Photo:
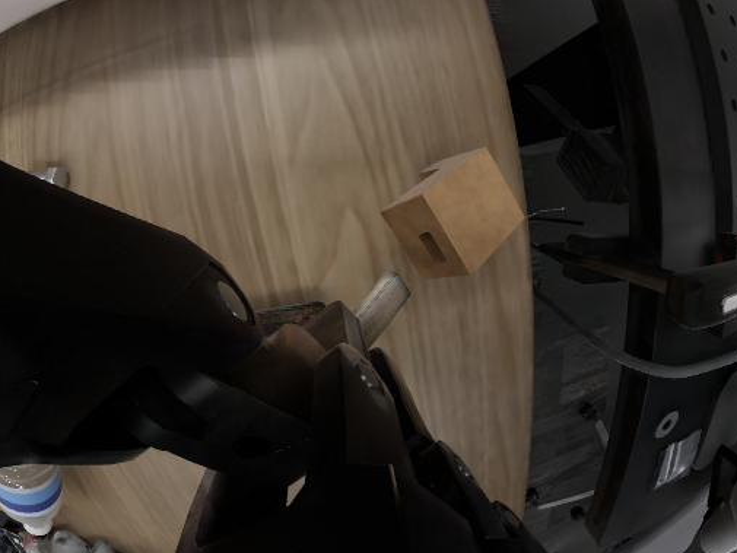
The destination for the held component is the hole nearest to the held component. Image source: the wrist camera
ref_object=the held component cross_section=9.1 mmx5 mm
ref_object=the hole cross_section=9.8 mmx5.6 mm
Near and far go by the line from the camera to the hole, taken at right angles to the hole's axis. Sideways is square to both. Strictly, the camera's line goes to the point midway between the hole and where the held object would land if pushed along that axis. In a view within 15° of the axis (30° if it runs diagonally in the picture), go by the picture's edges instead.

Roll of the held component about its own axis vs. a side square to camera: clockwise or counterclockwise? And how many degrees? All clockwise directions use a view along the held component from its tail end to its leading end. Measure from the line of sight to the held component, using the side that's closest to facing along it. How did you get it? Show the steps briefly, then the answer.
Across its leading end, its midline runs from (390, 270) to (406, 293)
Square to the camera, that would run from (386, 272) to (411, 292)
So it's rolled about 34° clockwise
Answer: 34° clockwise
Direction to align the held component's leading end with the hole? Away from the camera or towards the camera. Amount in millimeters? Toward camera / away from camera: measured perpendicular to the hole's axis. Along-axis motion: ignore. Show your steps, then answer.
Leading end at (398, 282), hole at (432, 248)
Gap along the axis ≈ 9.9 mm
Pushed straight in, it lands at (421, 262)
Its miss has a component of 17.6 px away from the camera
Scale that way ≈ 1.86 px/mm
Offset = 17.6 / 1.86 = 9.5 mm
Answer: 9.5 mm towards
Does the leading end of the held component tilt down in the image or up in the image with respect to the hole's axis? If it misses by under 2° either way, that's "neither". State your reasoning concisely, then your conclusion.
Leading end at (398, 282)
10 mm back along its center line: (378, 308)
If it were straight, that would be at (373, 304)
The difference has a component of 6.0 px down in the image
At about 3.68 px/mm, that's 6.0 / 3.68 = 1.6 mm
Its tail end leans asin(1.6 / 10) = 9° that way, so its leading end points up in the image
Answer: Up
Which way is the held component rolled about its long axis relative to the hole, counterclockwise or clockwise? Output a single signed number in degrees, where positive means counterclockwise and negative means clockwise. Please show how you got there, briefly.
Across its leading end, its midline runs from (390, 270) to (406, 293)
Matched to the hole, that would run from (388, 270) to (408, 293)
So it's rolled about 11° clockwise
Answer: -11
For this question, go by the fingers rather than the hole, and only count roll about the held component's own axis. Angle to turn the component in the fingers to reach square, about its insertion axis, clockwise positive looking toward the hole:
-11°
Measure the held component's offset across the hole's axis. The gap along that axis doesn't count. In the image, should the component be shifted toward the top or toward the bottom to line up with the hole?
Toward the top
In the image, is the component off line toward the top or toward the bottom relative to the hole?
Toward the bottom
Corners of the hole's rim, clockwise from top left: (417, 234), (429, 231), (447, 261), (435, 263)
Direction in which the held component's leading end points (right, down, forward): [0.59, -0.67, 0.45]
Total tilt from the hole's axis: 9°
